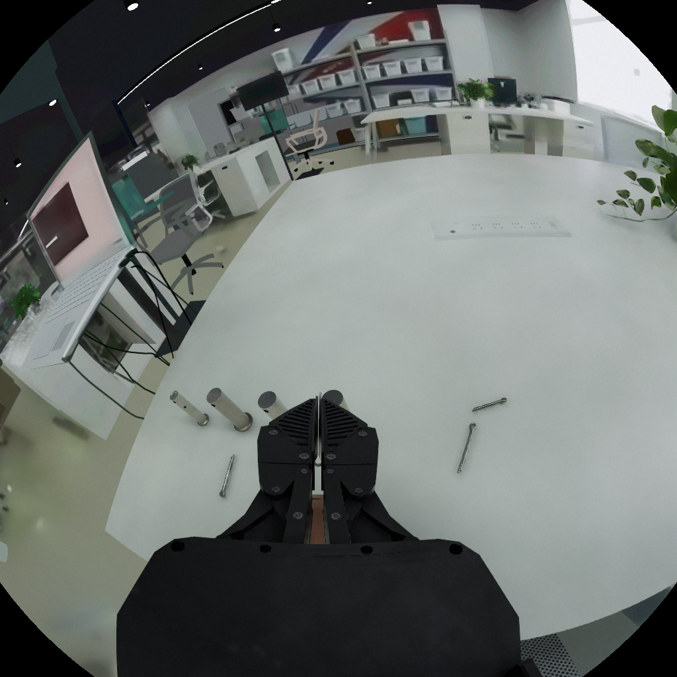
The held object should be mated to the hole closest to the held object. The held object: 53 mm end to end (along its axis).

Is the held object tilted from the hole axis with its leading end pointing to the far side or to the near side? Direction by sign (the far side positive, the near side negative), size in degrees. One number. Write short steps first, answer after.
If it were straight, the held object would be seen about 78° from end-on
It's seen about 75° from end-on
Its back end leans 78 - 75 = 3° to the near side, so its leading end points to the far side
Final answer: +3
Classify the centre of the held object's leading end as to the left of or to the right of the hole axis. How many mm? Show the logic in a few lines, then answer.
Leading end at [318, 466], hole at [314, 498]
Gap along the axis ≈ 24.8 mm
Pushed straight in, it lands at [318, 499]
Its miss has a component of 4.0 px right
Scale that way ≈ 1.41 px/mm
Offset = 4.0 / 1.41 = 2.8 mm
Final answer: right, 2.8 mm
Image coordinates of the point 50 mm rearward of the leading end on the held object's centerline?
[318, 396]
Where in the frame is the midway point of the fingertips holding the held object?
[318, 417]
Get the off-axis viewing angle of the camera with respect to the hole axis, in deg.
72°
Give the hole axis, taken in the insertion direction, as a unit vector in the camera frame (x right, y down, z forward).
[-0.01, 0.97, -0.24]
